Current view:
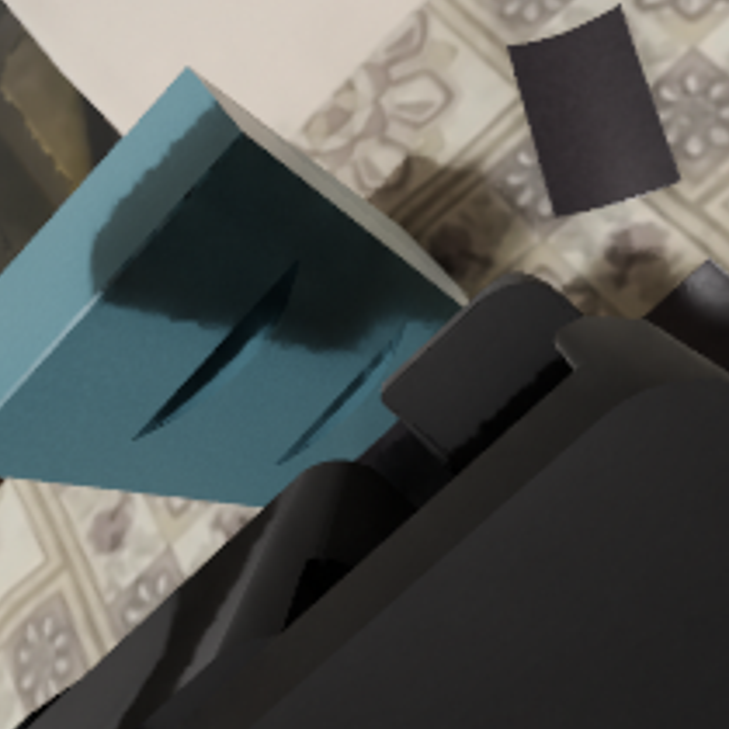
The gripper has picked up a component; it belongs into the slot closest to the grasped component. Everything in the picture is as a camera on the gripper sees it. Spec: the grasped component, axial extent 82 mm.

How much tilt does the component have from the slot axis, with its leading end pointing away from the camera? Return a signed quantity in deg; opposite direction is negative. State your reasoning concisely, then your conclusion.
If it were straight, the component would be seen about 59° from end-on
It's seen about 66° from end-on
Its back end leans 66 - 59 = 7° away from the camera, so its leading end points towards the camera
Answer: -7
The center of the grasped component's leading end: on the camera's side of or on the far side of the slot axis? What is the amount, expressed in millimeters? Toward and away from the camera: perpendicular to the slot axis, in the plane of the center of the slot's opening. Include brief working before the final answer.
Leading end at [395, 415], slot at [348, 401]
Gap along the axis ≈ 13.2 mm
Pushed straight in, it lands at [371, 381]
Its miss has a component of 3.0 px towards the camera
Scale that way ≈ 2.1 px/mm
Offset = 3.0 / 2.1 = 1.4 mm
Answer: camera's side, 1.4 mm
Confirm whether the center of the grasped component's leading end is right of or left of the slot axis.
right
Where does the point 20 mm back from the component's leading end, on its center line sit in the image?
[441, 476]
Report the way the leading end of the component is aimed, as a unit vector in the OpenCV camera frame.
[-0.60, -0.59, 0.55]
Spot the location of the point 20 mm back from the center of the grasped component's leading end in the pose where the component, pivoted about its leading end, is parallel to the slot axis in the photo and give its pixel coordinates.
[436, 475]
